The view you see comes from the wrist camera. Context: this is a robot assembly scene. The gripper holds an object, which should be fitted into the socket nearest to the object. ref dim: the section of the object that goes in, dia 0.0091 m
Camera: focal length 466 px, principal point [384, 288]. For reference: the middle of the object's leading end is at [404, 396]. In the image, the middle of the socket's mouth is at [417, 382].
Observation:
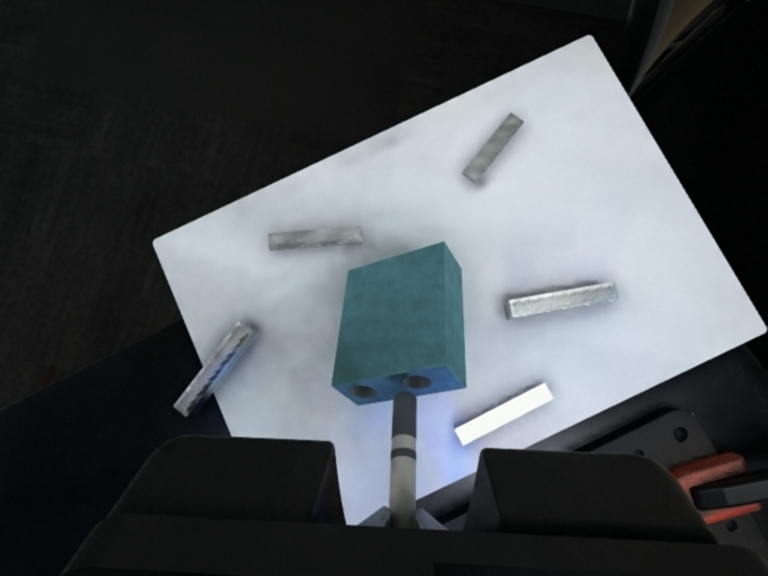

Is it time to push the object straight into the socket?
No. Tilt the object's tail end 7.9° away from the viewer, pivoting on its leading end. Move the object 5 mm to the right. Then push it straight in.

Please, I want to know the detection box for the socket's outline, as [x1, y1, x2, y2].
[403, 375, 431, 388]

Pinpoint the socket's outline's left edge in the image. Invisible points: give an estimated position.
[403, 381]

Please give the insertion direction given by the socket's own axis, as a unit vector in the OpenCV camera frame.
[0.07, -0.80, 0.60]

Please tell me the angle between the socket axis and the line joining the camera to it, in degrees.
64.2

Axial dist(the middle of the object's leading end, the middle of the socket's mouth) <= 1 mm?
No

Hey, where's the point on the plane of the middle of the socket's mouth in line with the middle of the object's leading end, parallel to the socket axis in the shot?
[405, 381]

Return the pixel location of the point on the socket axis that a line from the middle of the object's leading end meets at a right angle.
[416, 397]
